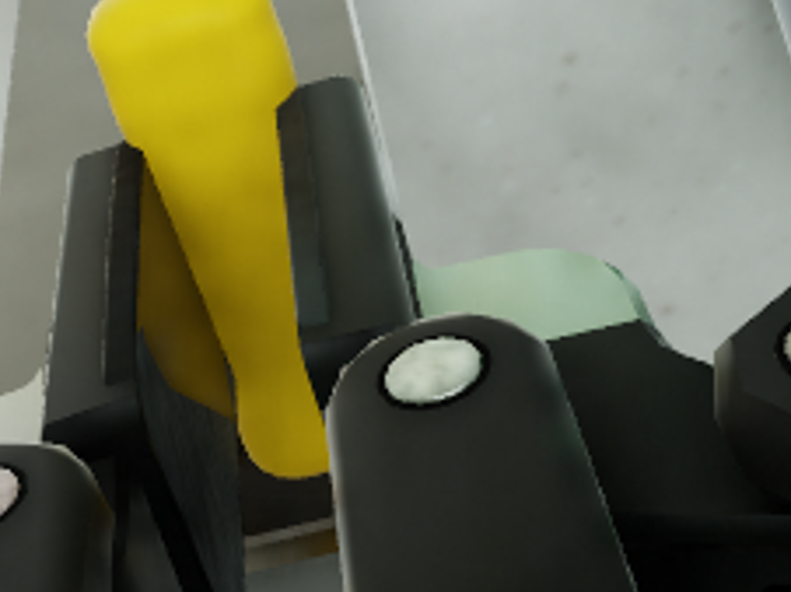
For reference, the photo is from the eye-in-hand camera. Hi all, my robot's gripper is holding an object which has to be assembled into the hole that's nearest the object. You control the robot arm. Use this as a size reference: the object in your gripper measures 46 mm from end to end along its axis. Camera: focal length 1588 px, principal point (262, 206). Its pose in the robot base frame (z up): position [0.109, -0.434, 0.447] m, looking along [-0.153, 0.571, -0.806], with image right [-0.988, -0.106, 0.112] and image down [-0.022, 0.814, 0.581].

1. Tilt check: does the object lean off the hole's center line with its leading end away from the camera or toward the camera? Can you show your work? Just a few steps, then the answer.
If it were straight, the object would be seen about 45° from end-on
It's seen about 51° from end-on
Its tail end leans 51 - 45 = 6° away from the camera, so its leading end points toward the camera
Final answer: Toward
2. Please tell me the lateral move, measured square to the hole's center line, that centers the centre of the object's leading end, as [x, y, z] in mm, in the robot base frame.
[4.6, 1.8, 0.3]
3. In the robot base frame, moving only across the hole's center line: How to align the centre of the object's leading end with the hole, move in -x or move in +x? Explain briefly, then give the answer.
Move right ≈ -4.9 mm, along [-0.93, -0.36, -0.11]
Move away from the camera ≈ 0.3 mm, along [0.11, 0.04, -0.99]
x: -4.9 × -0.93 + 0.3 × 0.11 = 4.6 mm
Final answer: +x
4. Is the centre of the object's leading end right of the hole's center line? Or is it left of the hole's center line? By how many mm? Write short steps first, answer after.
Leading end at (332, 450), hole at (282, 478)
Gap along the axis ≈ 1.2 mm
Pushed straight in, it lands at (336, 460)
Its miss has a component of 56.9 px right
Scale that way ≈ 11.59 px/mm
Offset = 56.9 / 11.59 = 4.9 mm
Final answer: Right, 4.9 mm
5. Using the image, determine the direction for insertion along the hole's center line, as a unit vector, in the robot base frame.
[-0.36, 0.93, 0.00]
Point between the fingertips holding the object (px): (250, 214)
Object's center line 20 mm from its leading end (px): (267, 263)
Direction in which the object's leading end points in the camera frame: [0.28, 0.82, 0.50]
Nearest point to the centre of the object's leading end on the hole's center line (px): (278, 468)
